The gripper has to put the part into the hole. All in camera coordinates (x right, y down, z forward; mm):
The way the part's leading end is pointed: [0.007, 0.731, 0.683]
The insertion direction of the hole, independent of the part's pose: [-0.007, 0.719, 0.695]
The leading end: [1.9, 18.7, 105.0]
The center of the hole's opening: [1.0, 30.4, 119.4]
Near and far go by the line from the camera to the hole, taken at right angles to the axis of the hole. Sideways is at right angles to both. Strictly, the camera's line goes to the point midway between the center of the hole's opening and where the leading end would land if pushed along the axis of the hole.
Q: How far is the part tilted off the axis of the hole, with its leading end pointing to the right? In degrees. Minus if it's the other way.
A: 0.8
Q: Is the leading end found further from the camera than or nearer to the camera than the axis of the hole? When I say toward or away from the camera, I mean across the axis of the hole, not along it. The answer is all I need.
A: nearer
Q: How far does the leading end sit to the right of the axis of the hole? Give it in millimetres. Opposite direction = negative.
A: 0.8
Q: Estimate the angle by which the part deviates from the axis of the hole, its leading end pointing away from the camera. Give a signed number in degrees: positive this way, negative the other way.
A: -1.0
